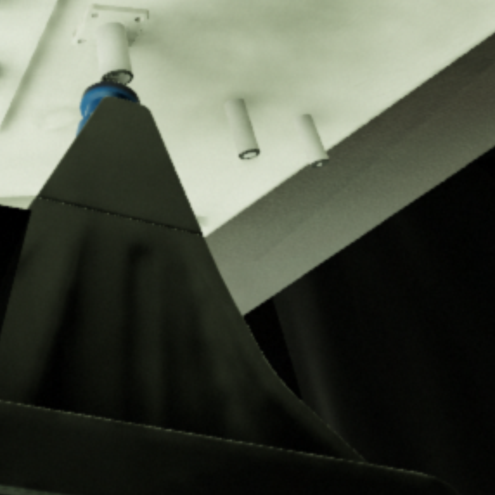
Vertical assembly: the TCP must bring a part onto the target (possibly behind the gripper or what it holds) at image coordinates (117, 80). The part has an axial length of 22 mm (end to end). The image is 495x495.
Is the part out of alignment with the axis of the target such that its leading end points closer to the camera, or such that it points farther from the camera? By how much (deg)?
farther, 19°

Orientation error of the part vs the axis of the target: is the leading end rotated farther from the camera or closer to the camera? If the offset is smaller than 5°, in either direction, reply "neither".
farther

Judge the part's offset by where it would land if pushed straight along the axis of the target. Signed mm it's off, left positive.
2 mm

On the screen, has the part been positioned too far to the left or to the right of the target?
It has been positioned too far to the left.

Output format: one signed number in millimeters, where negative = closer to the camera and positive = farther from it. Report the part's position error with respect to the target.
-3

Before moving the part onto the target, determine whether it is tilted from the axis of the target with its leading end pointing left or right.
right

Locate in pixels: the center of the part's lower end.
(111,101)

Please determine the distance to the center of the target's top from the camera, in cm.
14.1 cm

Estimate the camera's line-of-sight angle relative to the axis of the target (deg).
63°

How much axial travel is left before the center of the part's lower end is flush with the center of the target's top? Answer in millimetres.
7 mm

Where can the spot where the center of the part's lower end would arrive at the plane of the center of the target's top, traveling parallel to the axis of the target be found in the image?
(107,76)
